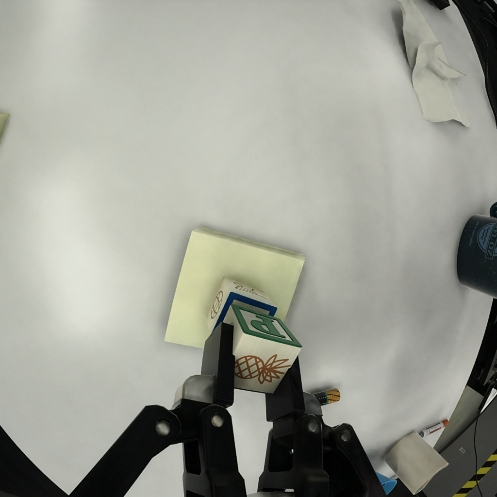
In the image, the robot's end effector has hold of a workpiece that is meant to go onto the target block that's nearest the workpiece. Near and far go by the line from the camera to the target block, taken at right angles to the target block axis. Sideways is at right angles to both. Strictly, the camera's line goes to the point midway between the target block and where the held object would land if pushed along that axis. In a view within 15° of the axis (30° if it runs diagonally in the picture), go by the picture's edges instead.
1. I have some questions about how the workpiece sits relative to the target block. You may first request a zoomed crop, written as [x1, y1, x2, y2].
[170, 280, 300, 410]
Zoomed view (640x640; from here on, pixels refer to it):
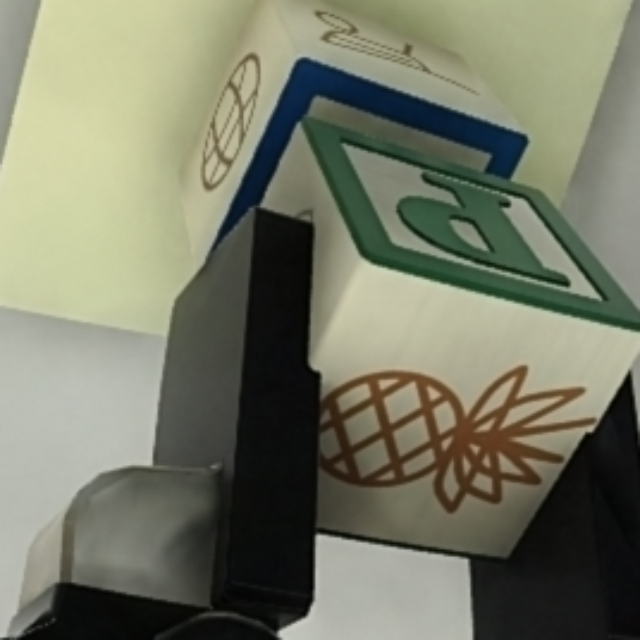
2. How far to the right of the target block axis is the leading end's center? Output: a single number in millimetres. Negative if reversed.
-2.2
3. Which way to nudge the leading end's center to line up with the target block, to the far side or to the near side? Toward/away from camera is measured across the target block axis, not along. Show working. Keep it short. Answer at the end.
Leading end at x=370, y=268, target block at x=366, y=212
Gap along the axis ≈ 6.4 mm
Pushed straight on, it lands at x=358, y=241
Its miss has a component of 22.8 px to the far side
Scale that way ≈ 7.54 px/mm
Offset = 22.8 / 7.54 = 3.0 mm
Answer: near side
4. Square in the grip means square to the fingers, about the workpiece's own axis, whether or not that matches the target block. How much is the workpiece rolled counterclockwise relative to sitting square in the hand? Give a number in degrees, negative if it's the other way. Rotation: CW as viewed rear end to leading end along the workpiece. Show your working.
Across its leading end, its midline runs from x=317, y=374 to x=427, y=153
Square in the fingers, that would run from x=317, y=374 to x=426, y=153
So it's rolled about 0°
Answer: 0
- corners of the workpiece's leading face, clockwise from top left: x=300, y=112, x=543, y=189, x=431, y=401, x=195, y=342
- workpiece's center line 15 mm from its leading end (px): x=405, y=342
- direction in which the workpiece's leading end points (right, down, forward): [-0.24, -0.19, 0.95]
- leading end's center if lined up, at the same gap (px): x=379, y=239
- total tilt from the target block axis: 1°
